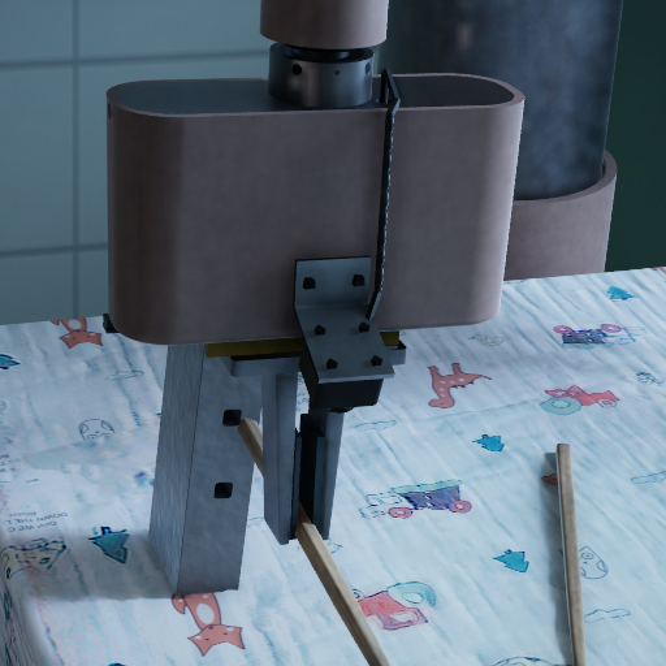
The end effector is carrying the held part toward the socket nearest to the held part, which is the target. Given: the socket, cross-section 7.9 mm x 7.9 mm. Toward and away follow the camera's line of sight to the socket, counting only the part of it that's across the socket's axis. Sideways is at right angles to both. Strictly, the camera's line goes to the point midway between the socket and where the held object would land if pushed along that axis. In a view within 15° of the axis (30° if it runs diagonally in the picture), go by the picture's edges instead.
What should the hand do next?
Turn the held part 15 degrees counterclockwise, as seen from its tail end. Shift the held part 3.5 mm left and 0.8 mm to the far side. Then slide it straight in.

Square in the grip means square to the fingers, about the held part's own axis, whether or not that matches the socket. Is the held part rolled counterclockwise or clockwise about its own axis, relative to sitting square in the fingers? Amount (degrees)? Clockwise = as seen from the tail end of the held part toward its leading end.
19 degrees clockwise
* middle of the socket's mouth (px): (232, 417)
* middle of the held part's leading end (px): (245, 423)
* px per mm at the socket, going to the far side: 2.0
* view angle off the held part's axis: 32 degrees
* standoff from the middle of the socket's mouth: 10.4 mm
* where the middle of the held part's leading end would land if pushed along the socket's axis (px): (238, 412)
